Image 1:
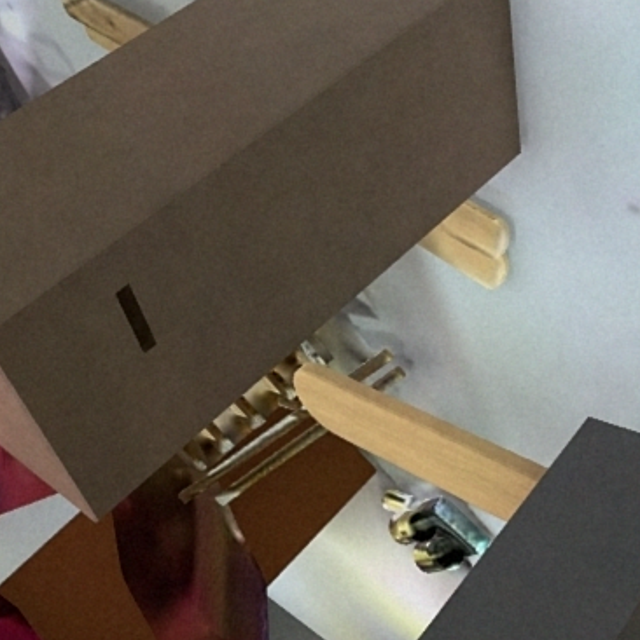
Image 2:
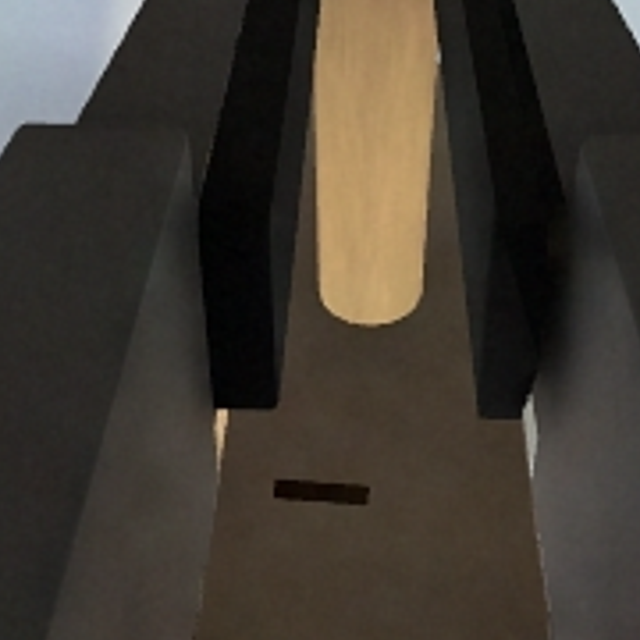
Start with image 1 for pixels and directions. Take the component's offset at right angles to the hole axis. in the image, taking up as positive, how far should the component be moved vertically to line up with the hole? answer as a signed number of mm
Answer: -3 mm

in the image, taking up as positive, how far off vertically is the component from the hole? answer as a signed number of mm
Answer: +3 mm

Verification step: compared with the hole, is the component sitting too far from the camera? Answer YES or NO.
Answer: YES

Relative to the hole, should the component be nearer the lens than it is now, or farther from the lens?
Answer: Nearer

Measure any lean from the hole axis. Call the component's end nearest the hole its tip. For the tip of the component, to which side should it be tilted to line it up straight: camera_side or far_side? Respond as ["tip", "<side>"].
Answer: ["tip", "camera_side"]

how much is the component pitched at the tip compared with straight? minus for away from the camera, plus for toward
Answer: -4°

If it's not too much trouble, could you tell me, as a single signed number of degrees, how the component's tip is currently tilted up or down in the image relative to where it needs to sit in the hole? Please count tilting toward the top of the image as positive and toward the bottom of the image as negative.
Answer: -3°

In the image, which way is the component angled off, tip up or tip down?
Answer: Tip down
